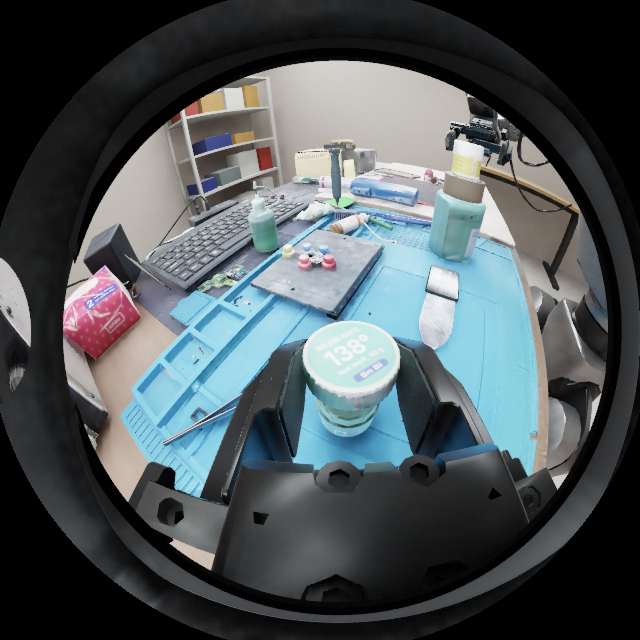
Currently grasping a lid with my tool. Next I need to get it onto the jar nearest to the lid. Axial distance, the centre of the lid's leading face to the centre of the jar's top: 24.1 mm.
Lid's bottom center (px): [350, 371]
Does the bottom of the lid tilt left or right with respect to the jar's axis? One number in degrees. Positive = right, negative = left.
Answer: 1
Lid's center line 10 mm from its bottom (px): [351, 355]
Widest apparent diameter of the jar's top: 62 px
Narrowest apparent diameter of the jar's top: 55 px
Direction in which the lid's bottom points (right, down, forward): [0.06, 0.78, 0.62]
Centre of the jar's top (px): [348, 390]
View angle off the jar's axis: 26°
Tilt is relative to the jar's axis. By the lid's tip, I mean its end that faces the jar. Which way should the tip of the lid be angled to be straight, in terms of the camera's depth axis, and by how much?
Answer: Away from the camera, 8°
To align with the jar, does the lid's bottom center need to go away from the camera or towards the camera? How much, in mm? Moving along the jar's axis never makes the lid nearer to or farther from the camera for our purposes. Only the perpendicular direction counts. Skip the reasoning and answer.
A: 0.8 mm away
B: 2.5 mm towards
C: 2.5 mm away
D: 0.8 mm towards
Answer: C
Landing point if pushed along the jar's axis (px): [348, 395]
